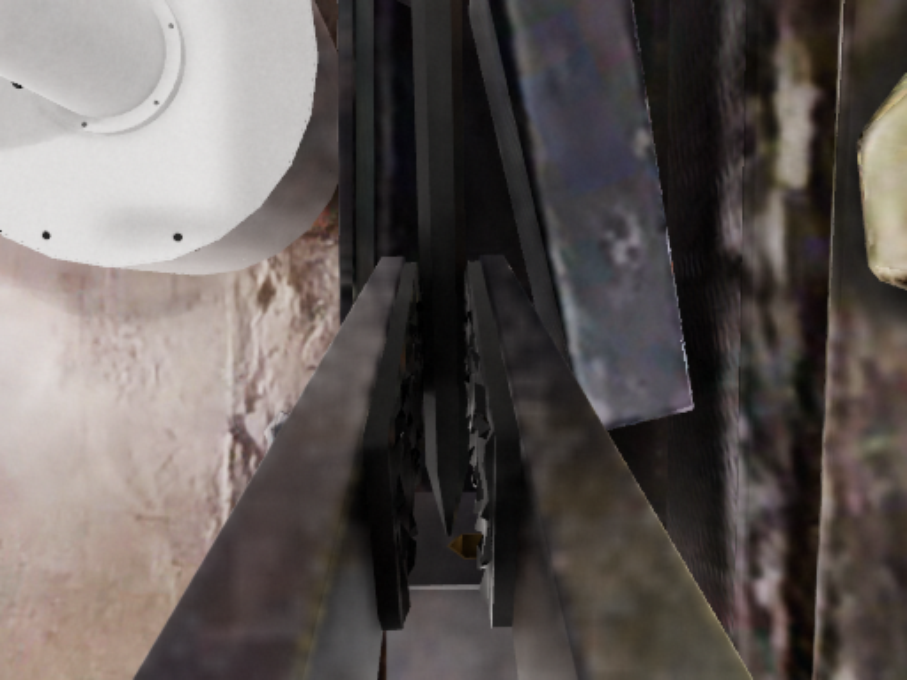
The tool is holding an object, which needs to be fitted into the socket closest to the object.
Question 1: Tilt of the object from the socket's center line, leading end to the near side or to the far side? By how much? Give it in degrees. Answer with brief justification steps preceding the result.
If it were straight, the object would be seen about 65° from end-on
It's seen about 60° from end-on
Its tail end leans 65 - 60 = 5° to the near side, so its leading end points to the far side
=> far side, 5 degrees
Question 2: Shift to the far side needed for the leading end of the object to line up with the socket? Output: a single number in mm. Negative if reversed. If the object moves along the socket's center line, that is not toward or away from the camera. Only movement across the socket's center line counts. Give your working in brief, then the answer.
Leading end at [449, 535], socket at [477, 545]
Gap along the axis ≈ 3.3 mm
Pushed straight in, it lands at [448, 552]
Its miss has a component of 7.6 px to the near side
Scale that way ≈ 2.5 px/mm
Offset = 7.6 / 2.5 = 3.0 mm
=> 3.0
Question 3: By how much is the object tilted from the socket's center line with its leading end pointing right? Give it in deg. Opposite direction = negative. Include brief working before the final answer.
Leading end at [449, 535]
50 mm back along its center line: [442, 261]
If it were straight, that would be at [453, 262]
The difference has a component of 9.4 px left
At about 5.78 px/mm, that's 9.4 / 5.78 = 1.6 mm
Its tail end leans asin(1.6 / 50) = 2° that way, so its leading end points right
=> 2
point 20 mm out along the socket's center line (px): [479, 442]
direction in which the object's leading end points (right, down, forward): [0.02, 0.98, 0.18]
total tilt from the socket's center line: 6 degrees
